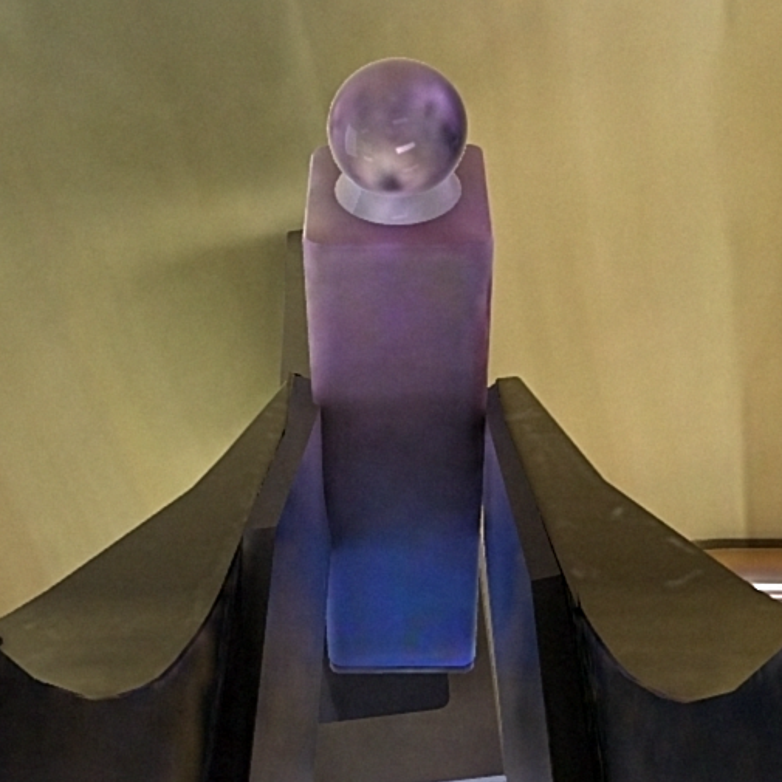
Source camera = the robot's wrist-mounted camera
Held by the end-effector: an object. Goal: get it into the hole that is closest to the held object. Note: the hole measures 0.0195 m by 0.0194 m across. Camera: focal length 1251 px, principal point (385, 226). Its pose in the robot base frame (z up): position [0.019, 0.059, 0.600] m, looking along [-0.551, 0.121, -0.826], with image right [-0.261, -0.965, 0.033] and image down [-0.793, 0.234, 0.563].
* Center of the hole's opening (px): (376, 655)
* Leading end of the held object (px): (401, 614)
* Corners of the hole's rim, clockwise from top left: (308, 607), (440, 590), (451, 707), (306, 725)
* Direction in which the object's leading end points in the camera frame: [0.01, 0.82, 0.58]
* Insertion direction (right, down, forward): [0.15, 0.81, 0.56]
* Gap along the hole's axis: 9.5 mm
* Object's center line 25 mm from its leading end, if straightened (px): (373, 483)
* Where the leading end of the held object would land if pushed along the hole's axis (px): (410, 657)

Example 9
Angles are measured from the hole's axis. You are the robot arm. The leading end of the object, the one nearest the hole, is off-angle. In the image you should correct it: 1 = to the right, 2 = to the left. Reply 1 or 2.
1

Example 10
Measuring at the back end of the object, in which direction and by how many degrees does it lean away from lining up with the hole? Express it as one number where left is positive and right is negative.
-7°

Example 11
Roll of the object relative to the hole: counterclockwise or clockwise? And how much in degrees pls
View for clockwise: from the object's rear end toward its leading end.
Clockwise, 2 degrees

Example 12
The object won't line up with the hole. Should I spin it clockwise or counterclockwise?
Spin it 2° counterclockwise.

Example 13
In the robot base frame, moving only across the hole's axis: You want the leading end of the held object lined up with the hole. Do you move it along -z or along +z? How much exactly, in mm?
-z, 1.1 mm

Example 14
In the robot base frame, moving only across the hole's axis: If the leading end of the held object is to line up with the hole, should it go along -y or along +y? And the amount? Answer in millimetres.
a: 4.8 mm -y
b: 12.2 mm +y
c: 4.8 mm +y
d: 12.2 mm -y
c

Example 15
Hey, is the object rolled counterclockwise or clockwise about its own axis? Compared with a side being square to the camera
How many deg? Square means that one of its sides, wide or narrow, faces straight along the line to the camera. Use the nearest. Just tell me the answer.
0 degrees

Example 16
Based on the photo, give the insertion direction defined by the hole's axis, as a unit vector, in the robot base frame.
[-0.99, 0.12, 0.00]

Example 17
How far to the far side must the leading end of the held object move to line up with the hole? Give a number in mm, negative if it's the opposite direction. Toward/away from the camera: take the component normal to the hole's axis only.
1.9

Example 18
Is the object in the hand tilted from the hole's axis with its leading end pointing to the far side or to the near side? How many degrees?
Far side, 2 degrees

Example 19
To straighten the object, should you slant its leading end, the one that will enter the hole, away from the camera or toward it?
toward

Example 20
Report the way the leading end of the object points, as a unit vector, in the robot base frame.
[-0.97, 0.25, -0.02]

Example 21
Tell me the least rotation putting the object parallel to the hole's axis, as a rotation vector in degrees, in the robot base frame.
[0, 1, 8]
